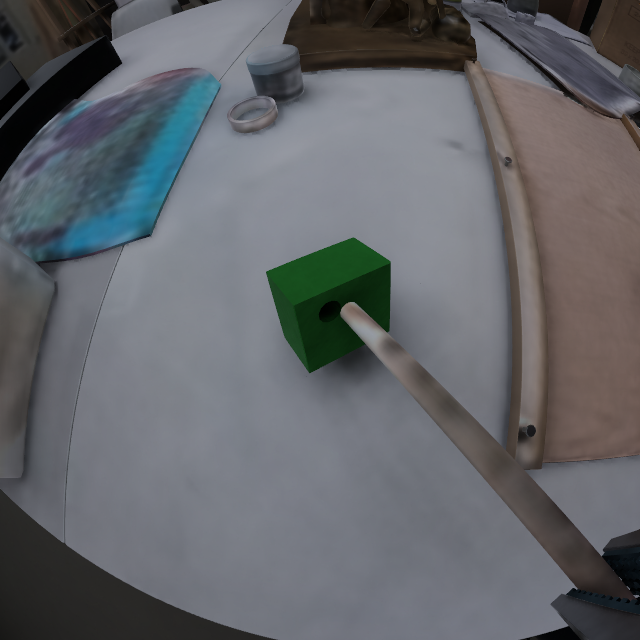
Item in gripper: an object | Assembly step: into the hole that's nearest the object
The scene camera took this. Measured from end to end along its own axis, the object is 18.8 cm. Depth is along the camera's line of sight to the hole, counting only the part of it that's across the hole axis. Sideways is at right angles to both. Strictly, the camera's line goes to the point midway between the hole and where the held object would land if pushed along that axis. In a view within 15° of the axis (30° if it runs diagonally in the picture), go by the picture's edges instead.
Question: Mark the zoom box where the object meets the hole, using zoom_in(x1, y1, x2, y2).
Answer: zoom_in(270, 250, 390, 370)
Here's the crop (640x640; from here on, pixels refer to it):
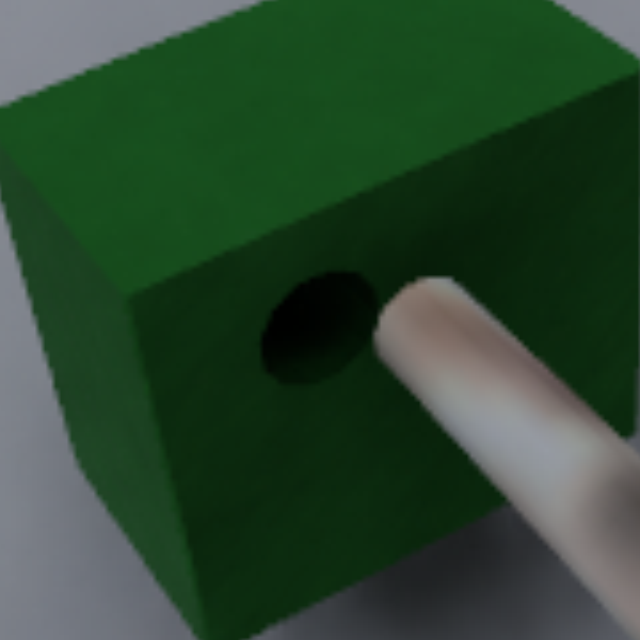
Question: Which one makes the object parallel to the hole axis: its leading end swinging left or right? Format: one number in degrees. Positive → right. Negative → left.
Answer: -0.9
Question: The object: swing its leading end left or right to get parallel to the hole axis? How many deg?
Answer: left, 0.9°
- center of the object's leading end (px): (420, 321)
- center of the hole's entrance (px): (320, 329)
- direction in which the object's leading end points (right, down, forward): [-0.48, -0.56, 0.67]
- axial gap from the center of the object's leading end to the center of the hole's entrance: 0.006 m
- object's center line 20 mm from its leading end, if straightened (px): (570, 469)
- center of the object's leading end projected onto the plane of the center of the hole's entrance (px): (381, 284)
